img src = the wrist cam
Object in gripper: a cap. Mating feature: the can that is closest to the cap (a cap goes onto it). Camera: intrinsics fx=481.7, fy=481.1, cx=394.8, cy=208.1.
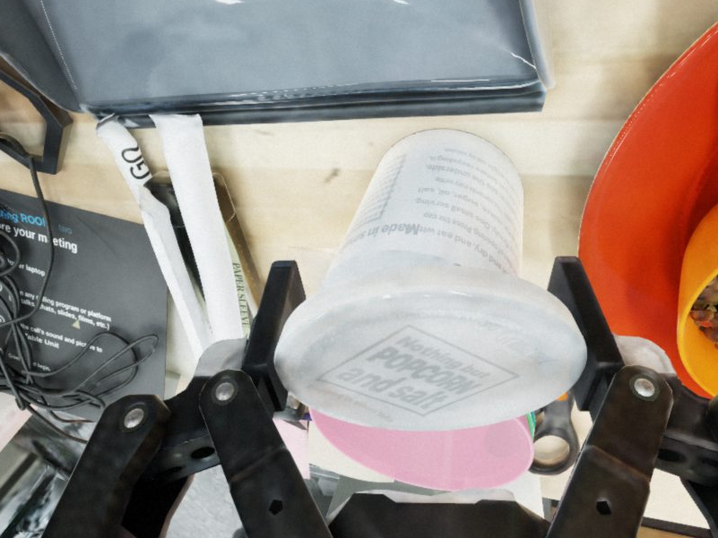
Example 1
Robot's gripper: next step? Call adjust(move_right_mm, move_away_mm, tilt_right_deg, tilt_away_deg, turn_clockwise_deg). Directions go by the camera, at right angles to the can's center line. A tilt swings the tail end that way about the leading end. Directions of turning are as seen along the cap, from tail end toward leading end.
adjust(-5.5, 32.4, -14, -9, 0)
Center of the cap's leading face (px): (427, 351)
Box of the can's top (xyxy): [317, 250, 519, 392]
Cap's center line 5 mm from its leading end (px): (427, 369)
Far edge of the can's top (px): (400, 386)
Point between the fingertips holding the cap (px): (423, 254)
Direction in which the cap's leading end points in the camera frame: [0.00, -0.73, 0.69]
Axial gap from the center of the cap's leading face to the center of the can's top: 32 mm
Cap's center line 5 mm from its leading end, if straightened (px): (423, 367)
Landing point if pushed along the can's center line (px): (445, 270)
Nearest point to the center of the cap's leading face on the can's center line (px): (392, 409)
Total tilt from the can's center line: 17 deg
